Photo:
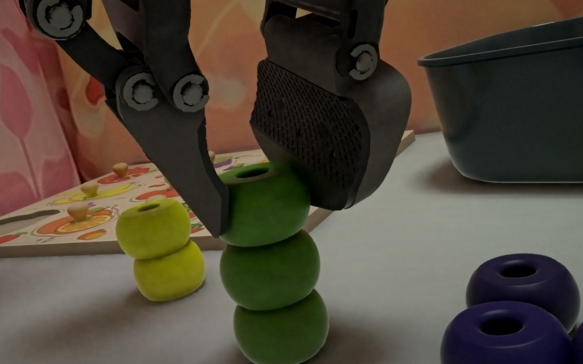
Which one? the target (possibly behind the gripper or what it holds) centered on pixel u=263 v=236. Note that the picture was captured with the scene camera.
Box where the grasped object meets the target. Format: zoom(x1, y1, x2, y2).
zoom(190, 130, 360, 300)
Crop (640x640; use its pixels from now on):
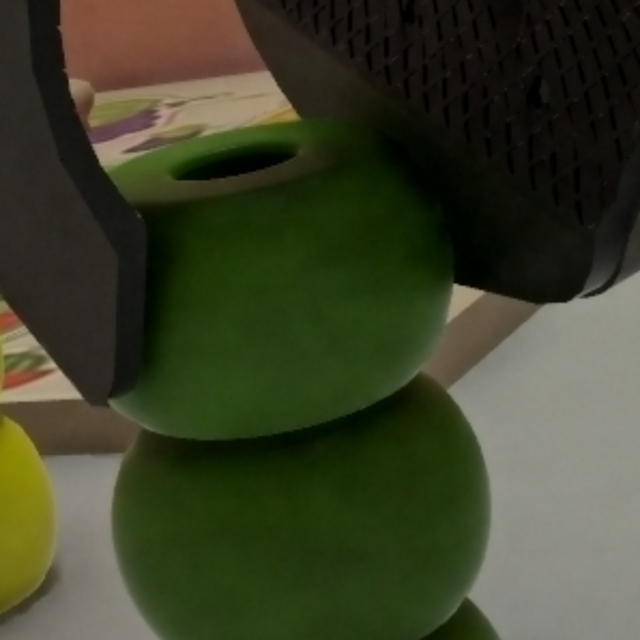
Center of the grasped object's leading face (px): (280, 385)
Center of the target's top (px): (276, 402)
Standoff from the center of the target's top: 1.9 mm
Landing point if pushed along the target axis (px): (285, 407)
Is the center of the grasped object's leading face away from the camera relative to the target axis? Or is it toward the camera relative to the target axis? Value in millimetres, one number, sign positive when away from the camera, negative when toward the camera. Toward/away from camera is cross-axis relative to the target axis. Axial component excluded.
-2.0
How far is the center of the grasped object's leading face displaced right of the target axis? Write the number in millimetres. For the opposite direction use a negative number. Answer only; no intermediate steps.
0.6
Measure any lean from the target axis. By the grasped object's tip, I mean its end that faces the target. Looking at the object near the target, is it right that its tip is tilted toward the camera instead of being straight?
No
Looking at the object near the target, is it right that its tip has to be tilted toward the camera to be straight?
Yes
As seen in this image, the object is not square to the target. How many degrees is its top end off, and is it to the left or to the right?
2 degrees, to the right
